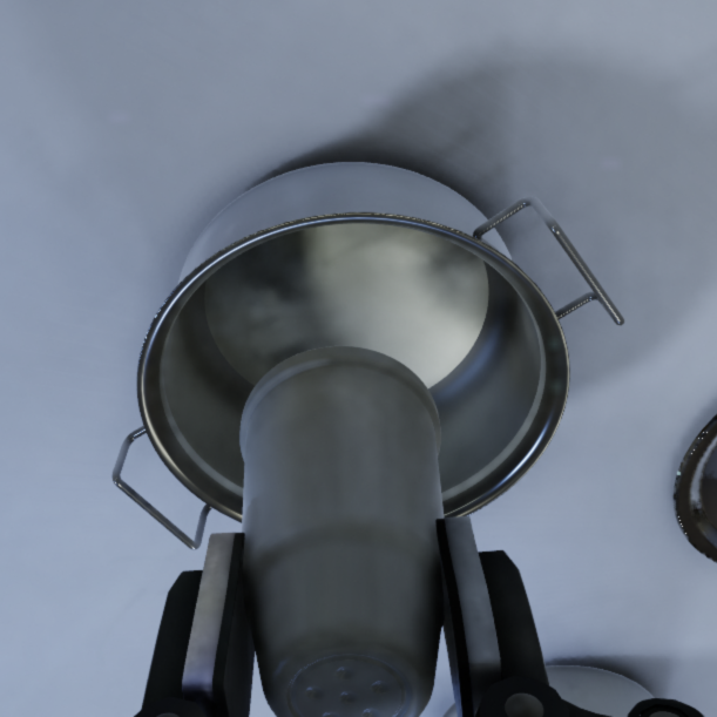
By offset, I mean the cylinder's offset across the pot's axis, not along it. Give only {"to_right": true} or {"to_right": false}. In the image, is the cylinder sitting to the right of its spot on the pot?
{"to_right": false}
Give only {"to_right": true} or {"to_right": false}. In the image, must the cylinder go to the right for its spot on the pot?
{"to_right": true}
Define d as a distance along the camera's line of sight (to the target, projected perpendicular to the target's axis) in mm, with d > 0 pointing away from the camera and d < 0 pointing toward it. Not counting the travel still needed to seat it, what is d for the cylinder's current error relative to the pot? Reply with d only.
5.2
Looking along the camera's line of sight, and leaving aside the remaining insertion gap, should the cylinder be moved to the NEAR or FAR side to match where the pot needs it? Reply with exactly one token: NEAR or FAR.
NEAR
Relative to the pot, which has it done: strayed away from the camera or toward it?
away
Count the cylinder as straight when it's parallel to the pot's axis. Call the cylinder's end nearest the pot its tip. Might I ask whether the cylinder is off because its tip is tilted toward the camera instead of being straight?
No
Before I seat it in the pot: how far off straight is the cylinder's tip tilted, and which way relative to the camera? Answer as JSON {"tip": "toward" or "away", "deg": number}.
{"tip": "away", "deg": 7}
